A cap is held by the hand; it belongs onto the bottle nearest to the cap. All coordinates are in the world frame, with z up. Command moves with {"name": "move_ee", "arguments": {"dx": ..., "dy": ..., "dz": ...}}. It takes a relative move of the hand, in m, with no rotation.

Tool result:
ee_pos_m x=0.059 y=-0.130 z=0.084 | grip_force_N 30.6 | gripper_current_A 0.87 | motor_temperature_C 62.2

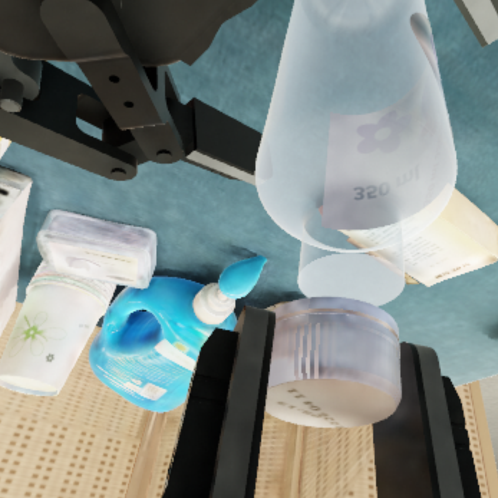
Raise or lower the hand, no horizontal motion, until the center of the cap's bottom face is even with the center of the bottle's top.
{"name": "move_ee", "arguments": {"dx": 0.000, "dy": 0.000, "dz": -0.008}}
